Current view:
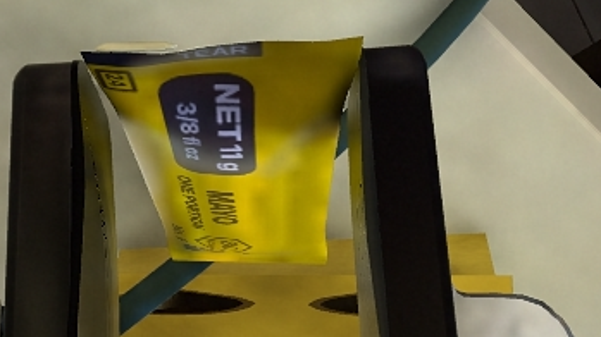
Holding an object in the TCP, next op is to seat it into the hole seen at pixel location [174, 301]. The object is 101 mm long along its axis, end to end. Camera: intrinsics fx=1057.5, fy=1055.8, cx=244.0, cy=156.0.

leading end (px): (248, 261)
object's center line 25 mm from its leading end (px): (244, 227)
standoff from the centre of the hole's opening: 29.5 mm
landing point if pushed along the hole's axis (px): (267, 300)
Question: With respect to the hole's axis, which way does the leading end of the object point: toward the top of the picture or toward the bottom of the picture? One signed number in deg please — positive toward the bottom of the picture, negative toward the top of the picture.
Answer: -4
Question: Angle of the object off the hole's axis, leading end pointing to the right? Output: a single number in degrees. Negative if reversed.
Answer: -6
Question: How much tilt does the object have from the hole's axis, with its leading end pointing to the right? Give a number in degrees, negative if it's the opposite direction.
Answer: -6
